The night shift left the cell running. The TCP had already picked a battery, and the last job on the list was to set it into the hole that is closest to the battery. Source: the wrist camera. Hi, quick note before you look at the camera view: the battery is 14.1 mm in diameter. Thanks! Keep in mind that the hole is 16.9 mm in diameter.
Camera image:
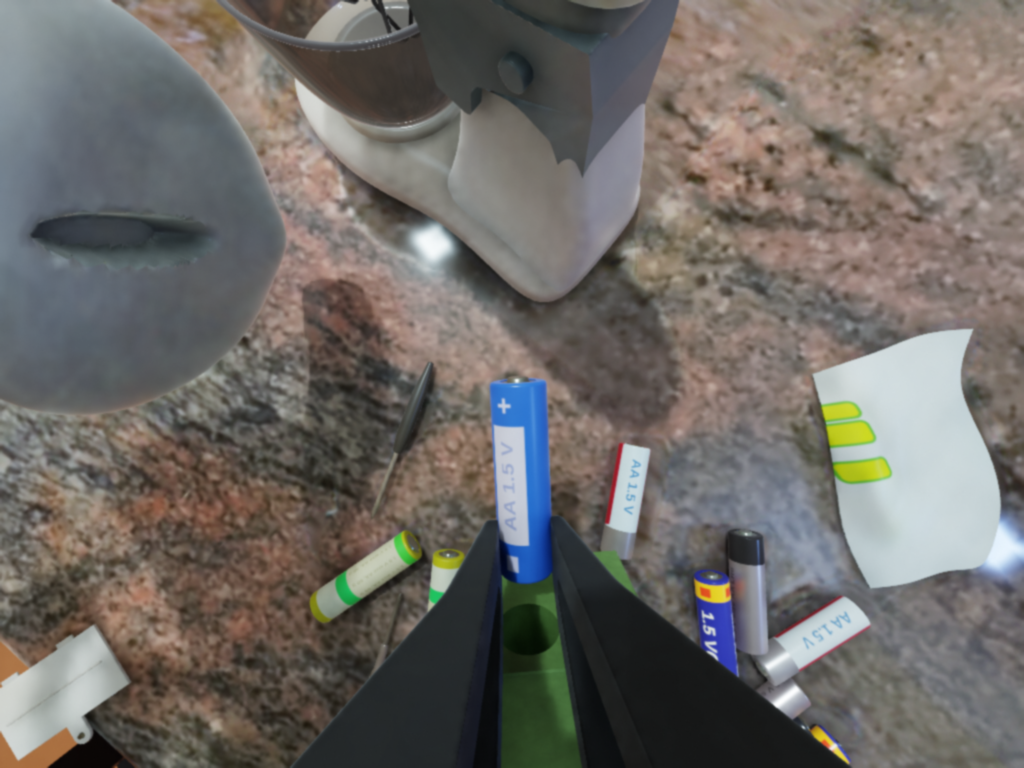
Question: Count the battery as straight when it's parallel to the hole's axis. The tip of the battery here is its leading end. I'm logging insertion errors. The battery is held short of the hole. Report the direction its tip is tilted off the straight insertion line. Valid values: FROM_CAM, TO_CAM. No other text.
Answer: TO_CAM
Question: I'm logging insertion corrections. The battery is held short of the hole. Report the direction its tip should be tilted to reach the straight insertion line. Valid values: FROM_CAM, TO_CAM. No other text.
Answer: FROM_CAM
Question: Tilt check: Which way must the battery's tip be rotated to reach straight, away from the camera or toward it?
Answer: The tip must be rotated 7° away from the camera.
